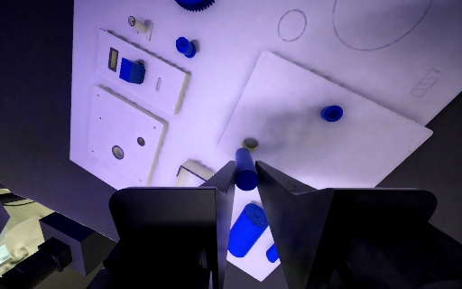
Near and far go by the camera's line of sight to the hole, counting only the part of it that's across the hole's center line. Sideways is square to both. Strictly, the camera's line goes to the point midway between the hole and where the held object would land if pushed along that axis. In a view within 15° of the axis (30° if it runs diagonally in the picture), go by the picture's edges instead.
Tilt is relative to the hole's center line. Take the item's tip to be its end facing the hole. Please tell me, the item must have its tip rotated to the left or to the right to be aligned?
To the right.
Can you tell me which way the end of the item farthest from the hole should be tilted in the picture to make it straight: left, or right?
Left
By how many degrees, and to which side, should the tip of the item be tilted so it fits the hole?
12° to the right
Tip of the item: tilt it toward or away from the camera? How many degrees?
Toward, 5°
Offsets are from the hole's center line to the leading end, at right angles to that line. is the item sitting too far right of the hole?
no
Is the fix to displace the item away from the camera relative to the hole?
No
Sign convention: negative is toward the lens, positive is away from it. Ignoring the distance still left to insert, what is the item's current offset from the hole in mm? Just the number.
10.0
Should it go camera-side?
Yes.
